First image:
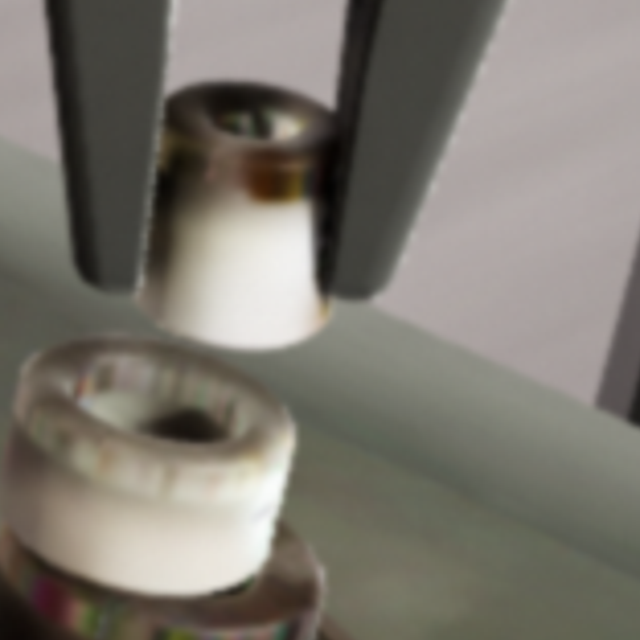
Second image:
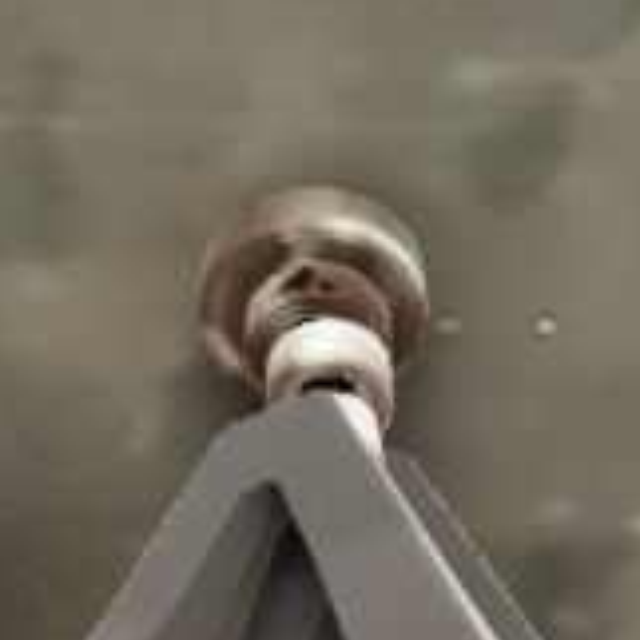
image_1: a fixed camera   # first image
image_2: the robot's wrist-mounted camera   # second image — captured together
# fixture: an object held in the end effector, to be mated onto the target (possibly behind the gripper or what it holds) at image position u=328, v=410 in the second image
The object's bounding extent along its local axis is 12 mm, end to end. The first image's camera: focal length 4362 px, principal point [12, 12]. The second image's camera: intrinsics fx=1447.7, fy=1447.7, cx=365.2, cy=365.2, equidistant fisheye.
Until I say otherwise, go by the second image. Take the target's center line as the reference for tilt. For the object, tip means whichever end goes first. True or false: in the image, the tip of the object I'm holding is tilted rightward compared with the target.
False

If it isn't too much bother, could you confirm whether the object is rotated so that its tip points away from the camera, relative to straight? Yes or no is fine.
No

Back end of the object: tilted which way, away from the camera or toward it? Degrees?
Away from the camera, 4°
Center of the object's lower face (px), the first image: [228, 310]
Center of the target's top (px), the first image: [160, 392]
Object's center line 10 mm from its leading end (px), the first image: [250, 147]
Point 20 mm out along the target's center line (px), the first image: [234, 71]
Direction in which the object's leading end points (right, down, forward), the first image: [-0.10, 0.92, 0.37]
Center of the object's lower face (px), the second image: [328, 424]
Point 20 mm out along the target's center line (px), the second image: [329, 519]
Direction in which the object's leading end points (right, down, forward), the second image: [-0.08, -0.64, 0.76]
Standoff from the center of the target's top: 6.4 mm
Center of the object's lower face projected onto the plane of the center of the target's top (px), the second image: [328, 391]
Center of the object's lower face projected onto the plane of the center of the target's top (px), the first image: [204, 412]

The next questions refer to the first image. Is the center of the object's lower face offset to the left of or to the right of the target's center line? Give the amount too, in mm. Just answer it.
Right, 2.6 mm

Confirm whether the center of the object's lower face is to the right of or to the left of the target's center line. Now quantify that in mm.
Right, 2.6 mm
